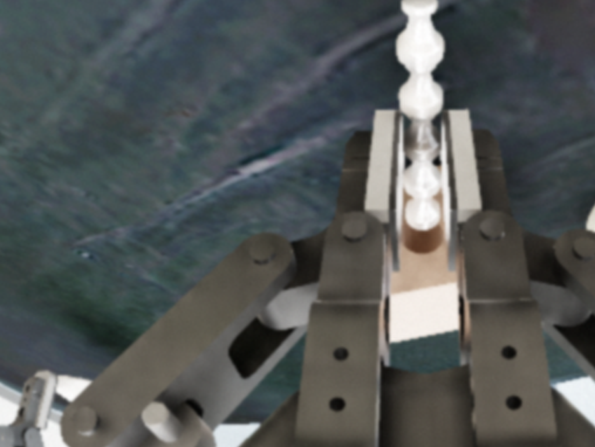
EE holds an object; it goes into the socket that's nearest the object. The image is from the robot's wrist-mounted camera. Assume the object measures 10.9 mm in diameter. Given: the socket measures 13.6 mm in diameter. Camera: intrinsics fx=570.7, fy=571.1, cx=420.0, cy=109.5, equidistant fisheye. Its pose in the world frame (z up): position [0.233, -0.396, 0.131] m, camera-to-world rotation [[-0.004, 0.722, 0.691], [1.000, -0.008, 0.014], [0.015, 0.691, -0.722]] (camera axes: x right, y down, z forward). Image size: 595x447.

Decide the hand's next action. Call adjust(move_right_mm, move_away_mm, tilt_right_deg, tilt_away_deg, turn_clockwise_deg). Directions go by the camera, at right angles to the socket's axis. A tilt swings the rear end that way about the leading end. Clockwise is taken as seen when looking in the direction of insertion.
adjust(-0.2, -6.7, 1, 0, 0)
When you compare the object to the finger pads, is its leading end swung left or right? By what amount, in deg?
0°
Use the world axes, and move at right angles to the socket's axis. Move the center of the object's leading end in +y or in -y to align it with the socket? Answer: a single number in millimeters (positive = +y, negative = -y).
-0.4
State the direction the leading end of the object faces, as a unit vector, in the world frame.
[1.00, 0.02, 0.00]
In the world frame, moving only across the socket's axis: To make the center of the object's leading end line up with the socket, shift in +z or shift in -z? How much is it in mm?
6.7 mm +z
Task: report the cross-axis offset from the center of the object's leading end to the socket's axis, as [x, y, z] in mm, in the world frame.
[0.0, -0.4, 6.7]
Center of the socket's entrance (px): [421, 235]
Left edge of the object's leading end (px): [405, 216]
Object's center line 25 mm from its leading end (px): [422, 165]
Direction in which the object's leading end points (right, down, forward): [0.01, 0.73, 0.69]
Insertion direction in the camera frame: [0.00, 0.72, 0.69]
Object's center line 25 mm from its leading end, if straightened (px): [423, 165]
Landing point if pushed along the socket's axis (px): [422, 218]
